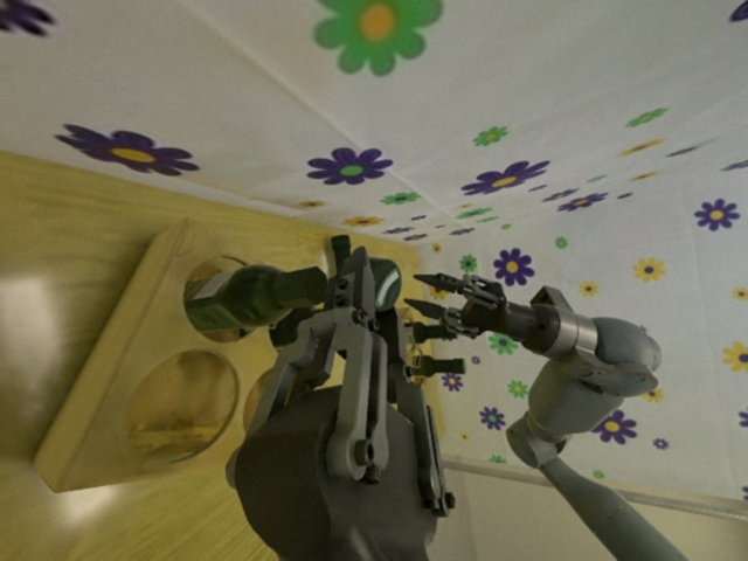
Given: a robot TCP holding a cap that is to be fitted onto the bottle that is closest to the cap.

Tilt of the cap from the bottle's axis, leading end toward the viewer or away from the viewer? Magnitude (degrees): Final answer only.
away, 15°

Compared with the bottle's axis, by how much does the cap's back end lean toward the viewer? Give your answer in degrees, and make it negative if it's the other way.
15

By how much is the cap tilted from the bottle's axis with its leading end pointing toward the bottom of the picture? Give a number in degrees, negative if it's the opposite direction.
-14

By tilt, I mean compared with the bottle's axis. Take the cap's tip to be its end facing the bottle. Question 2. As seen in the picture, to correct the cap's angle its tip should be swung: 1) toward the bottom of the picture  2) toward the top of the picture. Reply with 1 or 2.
1

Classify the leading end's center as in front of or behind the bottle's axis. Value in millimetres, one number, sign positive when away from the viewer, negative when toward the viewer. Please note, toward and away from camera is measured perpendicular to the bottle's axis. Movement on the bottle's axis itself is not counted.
9.2

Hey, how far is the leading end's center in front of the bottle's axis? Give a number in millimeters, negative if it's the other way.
-9.2
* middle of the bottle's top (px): (316, 285)
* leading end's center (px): (352, 279)
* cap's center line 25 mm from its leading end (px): (382, 284)
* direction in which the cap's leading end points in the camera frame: [-0.75, -0.13, 0.65]
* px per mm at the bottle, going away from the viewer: 1.0
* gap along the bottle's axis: 22.3 mm
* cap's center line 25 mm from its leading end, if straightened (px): (387, 273)
